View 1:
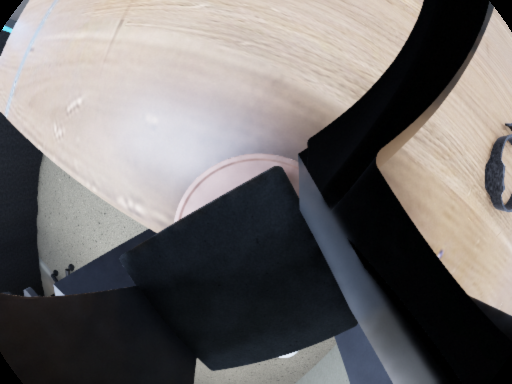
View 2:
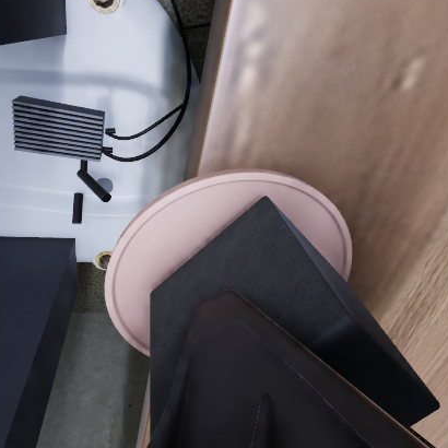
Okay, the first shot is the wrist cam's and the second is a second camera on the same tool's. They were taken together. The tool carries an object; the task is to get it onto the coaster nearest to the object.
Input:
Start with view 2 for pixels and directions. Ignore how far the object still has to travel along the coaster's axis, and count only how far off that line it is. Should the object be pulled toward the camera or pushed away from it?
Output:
pushed

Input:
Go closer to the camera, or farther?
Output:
Farther.

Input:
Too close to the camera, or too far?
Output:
Too close.

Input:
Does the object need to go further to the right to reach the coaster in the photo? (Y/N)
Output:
N
